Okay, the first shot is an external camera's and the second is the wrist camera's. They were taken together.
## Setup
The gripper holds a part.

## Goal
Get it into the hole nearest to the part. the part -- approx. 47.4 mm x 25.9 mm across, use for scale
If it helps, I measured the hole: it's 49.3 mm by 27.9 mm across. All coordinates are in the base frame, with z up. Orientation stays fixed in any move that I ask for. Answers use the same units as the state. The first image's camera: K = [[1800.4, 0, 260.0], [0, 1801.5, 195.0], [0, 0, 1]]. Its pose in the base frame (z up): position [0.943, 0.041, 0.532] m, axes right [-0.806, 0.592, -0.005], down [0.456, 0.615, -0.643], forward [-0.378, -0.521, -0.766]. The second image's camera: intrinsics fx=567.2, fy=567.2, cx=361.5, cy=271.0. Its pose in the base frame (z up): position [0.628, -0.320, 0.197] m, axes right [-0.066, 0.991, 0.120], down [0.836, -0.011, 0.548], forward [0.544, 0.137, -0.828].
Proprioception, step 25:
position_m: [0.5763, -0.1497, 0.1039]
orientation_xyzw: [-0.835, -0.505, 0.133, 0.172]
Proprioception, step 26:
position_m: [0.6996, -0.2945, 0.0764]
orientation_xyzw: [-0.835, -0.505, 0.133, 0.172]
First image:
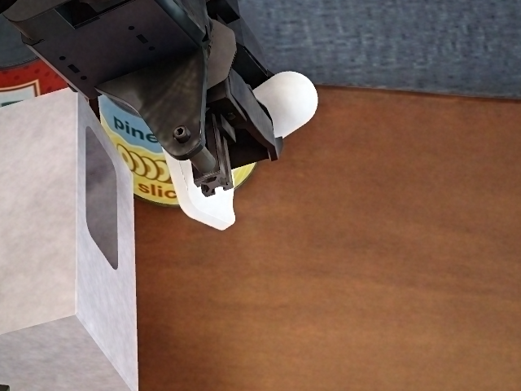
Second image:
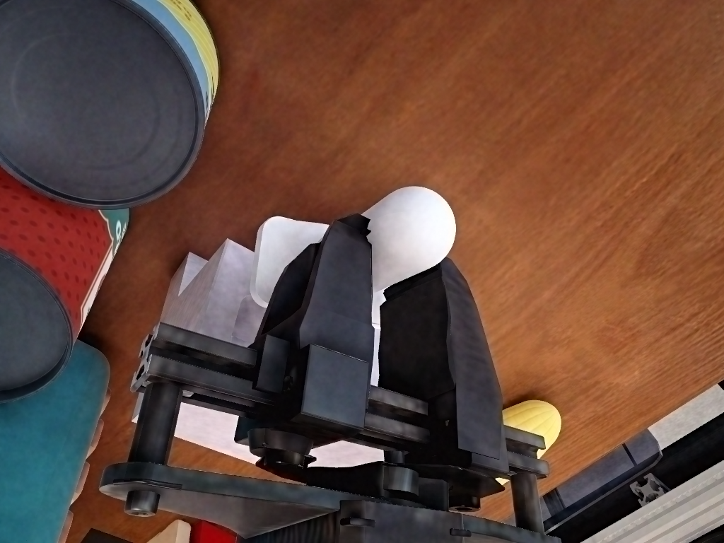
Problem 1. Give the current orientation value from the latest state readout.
[-0.835, -0.505, 0.133, 0.172]
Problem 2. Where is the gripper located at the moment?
[0.6996, -0.2945, 0.0764]
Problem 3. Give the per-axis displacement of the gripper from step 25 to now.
[0.1233, -0.1448, -0.0275]
